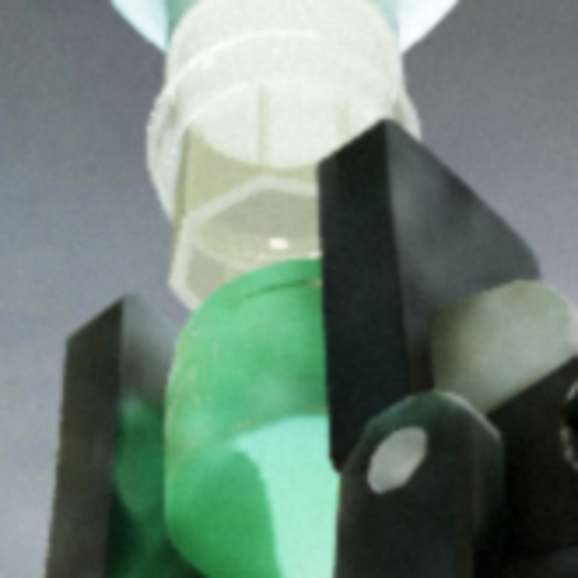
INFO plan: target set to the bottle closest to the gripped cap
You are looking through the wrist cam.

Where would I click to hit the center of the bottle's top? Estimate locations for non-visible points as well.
(284, 267)
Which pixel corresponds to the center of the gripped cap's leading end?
(318, 369)
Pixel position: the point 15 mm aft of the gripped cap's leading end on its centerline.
(321, 492)
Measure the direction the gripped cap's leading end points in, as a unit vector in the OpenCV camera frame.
[0.00, -0.60, 0.80]
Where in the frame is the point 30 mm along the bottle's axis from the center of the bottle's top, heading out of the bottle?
(285, 511)
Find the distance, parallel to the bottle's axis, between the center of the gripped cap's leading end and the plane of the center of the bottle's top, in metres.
0.0087 m
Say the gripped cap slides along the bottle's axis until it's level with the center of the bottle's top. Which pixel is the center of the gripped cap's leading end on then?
(316, 305)
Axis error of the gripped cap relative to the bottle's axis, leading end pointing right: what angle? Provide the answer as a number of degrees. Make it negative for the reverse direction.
0
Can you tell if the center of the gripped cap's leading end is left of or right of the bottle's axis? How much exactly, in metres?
right, 0.0028 m
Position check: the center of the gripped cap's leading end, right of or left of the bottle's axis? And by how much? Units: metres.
right, 0.0028 m
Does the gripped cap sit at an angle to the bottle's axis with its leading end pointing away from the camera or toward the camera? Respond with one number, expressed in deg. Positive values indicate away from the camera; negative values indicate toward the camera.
0
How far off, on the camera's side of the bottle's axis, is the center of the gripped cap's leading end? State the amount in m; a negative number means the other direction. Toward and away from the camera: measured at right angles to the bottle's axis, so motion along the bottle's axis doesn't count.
-0.0043
